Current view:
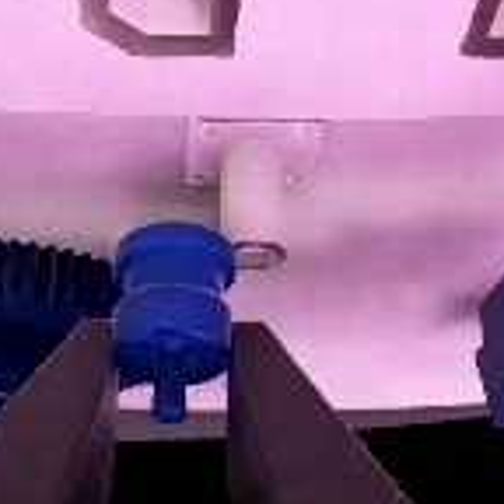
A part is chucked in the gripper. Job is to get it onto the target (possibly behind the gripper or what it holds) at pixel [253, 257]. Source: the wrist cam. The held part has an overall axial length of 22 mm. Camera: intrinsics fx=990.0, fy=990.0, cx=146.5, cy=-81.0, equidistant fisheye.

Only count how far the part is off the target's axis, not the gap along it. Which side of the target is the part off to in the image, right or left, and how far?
Left, 9.5 mm

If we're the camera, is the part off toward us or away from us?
toward us

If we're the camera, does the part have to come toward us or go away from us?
away from us

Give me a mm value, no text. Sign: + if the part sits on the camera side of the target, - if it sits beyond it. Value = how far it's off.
6.0

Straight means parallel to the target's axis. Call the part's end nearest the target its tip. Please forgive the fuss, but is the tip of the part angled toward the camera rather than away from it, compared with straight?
No
